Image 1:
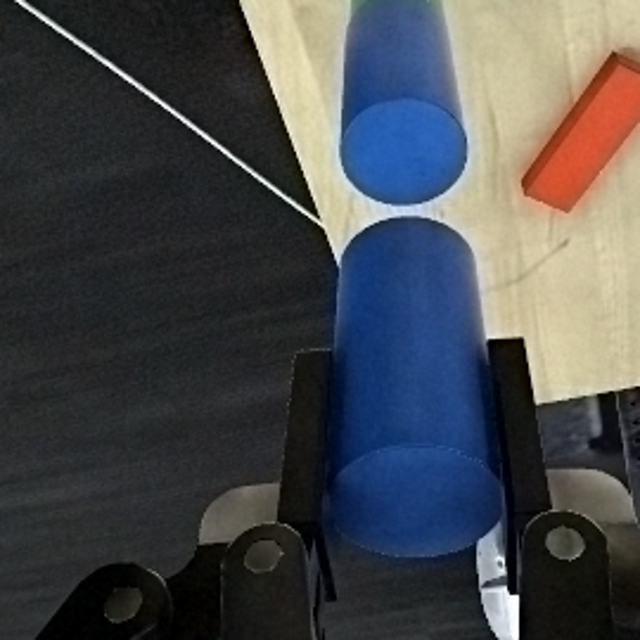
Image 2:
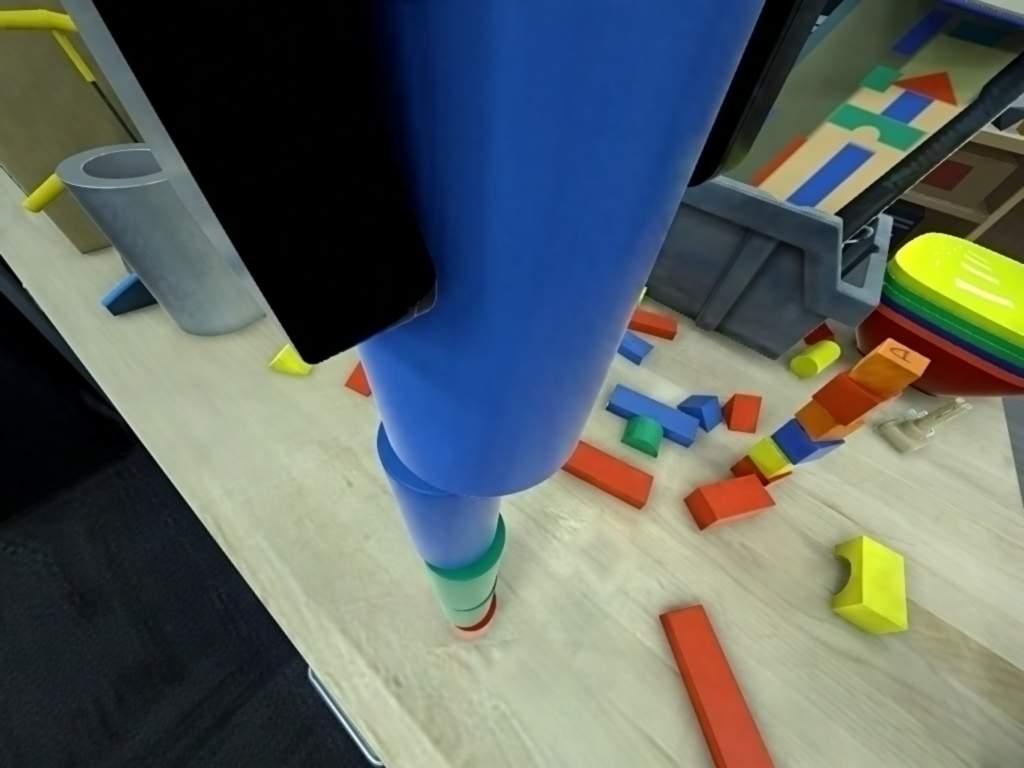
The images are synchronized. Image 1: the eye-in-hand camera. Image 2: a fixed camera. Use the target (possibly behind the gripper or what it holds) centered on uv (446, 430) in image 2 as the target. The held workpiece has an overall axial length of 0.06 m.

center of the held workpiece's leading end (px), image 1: [407, 269]
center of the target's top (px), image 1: [403, 155]
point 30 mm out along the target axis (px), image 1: [409, 237]
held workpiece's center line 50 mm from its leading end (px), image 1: [414, 457]
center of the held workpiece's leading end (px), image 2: [486, 404]
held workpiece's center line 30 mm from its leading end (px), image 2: [493, 201]
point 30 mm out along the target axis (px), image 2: [438, 327]
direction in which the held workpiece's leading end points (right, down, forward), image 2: [-0.08, 0.64, 0.77]
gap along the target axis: 25 mm
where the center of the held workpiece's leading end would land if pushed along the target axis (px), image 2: [480, 476]
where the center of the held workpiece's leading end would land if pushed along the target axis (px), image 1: [403, 201]

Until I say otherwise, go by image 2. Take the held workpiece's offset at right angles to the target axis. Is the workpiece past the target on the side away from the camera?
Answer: No

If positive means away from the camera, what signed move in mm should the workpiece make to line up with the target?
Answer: +11 mm

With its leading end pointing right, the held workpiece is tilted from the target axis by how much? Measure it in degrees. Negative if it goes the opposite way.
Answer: 1

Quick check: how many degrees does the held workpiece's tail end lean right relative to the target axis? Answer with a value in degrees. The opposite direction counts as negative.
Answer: -1

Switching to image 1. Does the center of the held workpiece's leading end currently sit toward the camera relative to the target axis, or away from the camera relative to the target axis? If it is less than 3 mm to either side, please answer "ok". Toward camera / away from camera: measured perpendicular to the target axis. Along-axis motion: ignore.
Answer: away

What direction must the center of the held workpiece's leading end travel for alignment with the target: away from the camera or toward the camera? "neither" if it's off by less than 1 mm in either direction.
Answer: toward
